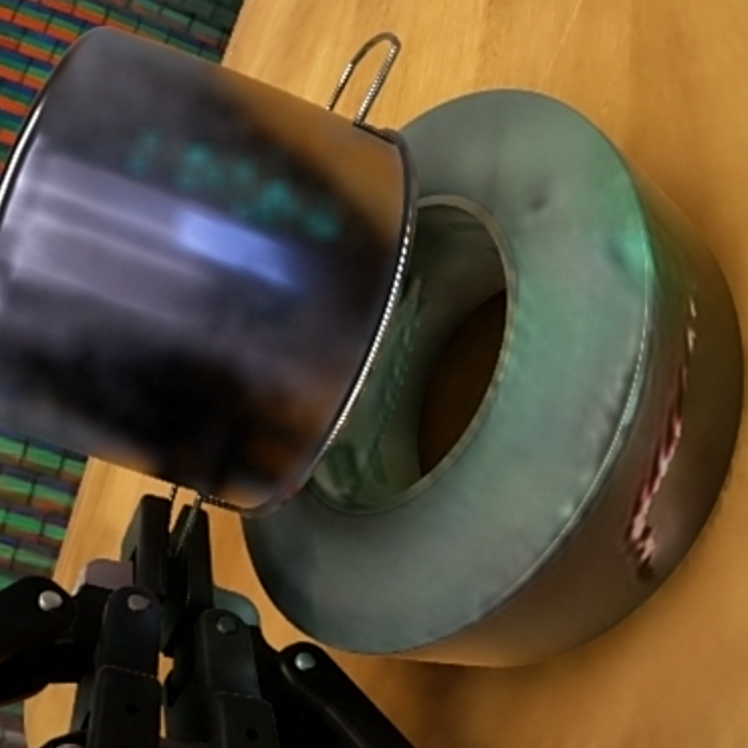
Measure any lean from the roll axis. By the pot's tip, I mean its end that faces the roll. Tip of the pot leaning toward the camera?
Yes

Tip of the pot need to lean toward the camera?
No

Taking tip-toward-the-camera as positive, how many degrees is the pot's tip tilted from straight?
12 degrees

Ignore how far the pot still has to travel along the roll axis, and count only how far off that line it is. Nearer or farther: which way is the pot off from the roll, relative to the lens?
Farther

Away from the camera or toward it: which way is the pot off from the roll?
away

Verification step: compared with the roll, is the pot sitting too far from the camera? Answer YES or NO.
YES
